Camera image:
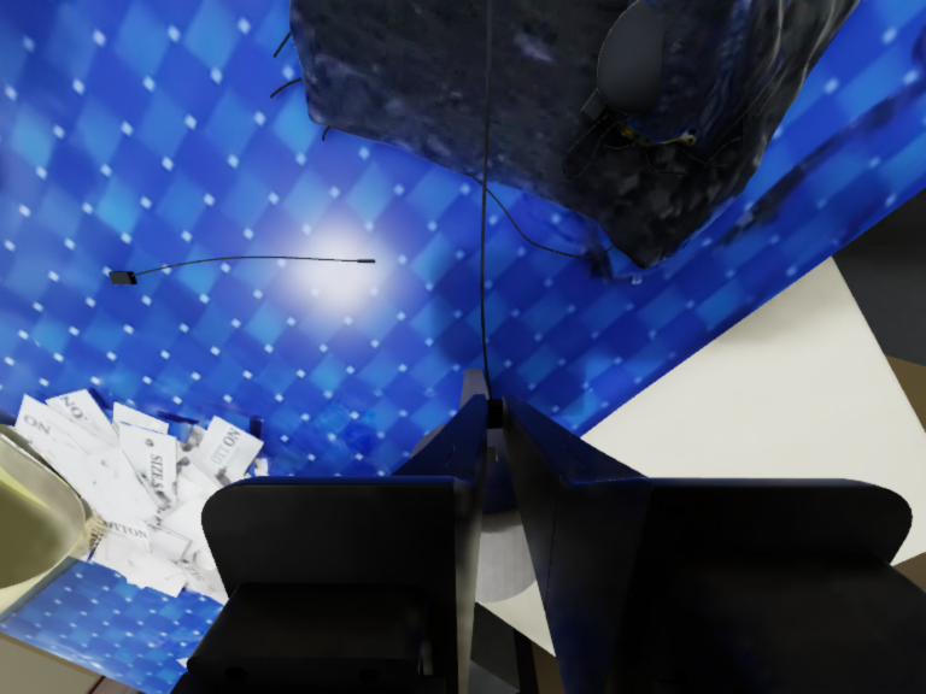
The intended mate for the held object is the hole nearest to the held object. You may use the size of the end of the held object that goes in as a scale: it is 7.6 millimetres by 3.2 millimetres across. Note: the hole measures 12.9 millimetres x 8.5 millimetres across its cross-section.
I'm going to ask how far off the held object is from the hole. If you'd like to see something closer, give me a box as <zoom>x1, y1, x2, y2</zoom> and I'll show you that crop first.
<zoom>390, 320, 560, 490</zoom>
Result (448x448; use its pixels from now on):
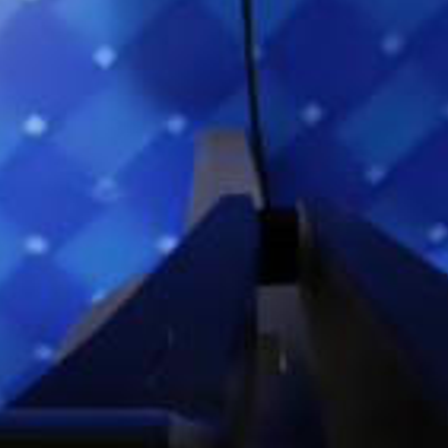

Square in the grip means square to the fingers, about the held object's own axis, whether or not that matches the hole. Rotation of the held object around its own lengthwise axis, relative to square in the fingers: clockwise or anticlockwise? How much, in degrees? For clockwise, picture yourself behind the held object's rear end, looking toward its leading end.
3.3 degrees anticlockwise

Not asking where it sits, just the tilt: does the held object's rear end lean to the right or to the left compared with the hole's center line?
right

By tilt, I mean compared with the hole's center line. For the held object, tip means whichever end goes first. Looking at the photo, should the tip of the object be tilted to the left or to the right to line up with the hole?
To the right.

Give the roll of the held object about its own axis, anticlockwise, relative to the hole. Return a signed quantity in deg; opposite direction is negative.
2.2

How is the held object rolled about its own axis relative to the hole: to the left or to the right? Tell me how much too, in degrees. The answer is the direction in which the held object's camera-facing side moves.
2.2 degrees right

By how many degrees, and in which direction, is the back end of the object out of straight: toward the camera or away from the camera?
8.3°, toward the camera

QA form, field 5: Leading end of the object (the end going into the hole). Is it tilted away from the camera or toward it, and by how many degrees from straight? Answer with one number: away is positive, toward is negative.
8.3°

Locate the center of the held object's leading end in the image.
(273, 279)

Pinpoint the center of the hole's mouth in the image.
(237, 354)

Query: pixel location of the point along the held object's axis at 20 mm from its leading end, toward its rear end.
(278, 158)

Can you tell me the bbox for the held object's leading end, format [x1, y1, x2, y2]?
[246, 269, 301, 288]

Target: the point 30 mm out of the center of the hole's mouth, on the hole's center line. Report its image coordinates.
(225, 161)

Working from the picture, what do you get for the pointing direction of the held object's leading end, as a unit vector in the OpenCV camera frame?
[0.02, 0.88, 0.48]

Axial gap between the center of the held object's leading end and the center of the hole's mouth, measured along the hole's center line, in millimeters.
10.8 mm

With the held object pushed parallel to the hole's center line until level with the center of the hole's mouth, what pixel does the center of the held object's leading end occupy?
(276, 343)

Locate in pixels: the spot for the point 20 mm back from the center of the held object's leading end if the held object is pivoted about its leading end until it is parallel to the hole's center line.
(268, 146)
